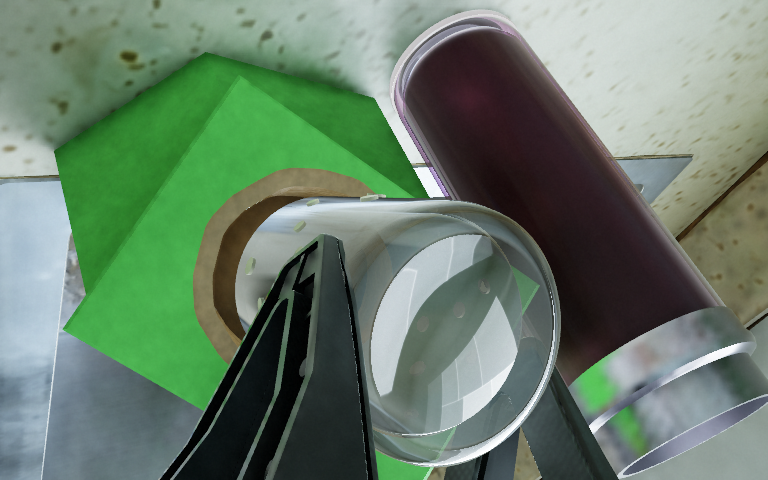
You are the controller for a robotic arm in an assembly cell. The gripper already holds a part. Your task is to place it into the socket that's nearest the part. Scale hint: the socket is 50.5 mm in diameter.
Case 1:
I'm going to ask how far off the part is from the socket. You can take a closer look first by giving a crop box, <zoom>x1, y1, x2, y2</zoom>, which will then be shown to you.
<zoom>80, 20, 540, 480</zoom>
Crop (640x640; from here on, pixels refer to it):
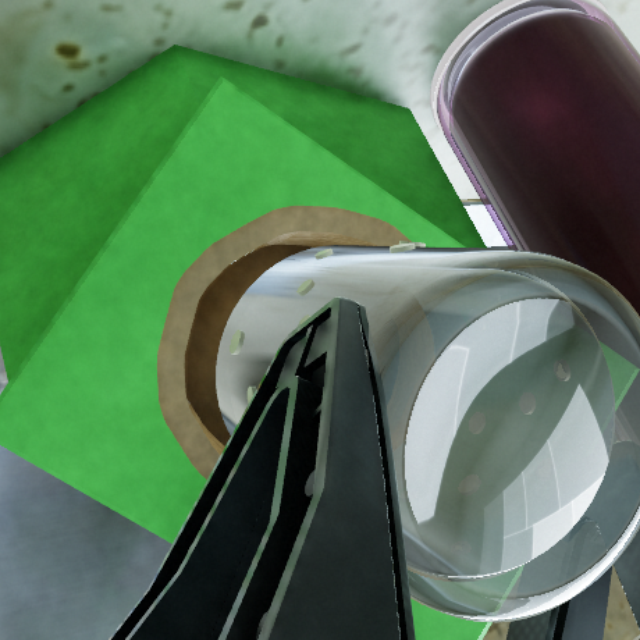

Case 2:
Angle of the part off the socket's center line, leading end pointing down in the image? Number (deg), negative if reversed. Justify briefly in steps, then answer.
Leading end at [332, 367]
50 mm back along its center line: [480, 424]
If it were straight, that would be at [401, 388]
The difference has a component of 39.5 px down in the image
At about 7.73 px/mm, that's 39.5 / 7.73 = 5.1 mm
Its back end leans asin(5.1 / 50) = 6° that way, so its leading end points up in the image
=> -6

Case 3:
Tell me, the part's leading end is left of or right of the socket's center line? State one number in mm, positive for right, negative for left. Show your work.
Leading end at [332, 367], socket at [319, 362]
Gap along the axis ≈ 15.0 mm
Pushed straight in, it lands at [319, 362]
Its miss has a component of 0.1 px right
Scale that way ≈ 5.22 px/mm
Offset = 0.1 / 5.22 = 0.0 mm
=> 0.0

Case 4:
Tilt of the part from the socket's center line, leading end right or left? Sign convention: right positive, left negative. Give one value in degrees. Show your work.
Leading end at [332, 367]
50 mm back along its center line: [480, 424]
If it were straight, that would be at [401, 388]
The difference has a component of 82.9 px right
At about 7.42 px/mm, that's 82.9 / 7.42 = 11.2 mm
Its back end leans asin(11.2 / 50) = 13° that way, so its leading end points left
=> -13

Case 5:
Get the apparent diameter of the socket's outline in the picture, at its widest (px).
265

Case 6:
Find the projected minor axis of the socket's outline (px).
257

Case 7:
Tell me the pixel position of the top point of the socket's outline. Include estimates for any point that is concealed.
[319, 230]

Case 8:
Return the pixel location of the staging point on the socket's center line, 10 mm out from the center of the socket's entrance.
[327, 365]

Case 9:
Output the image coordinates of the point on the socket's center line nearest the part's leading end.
[332, 366]
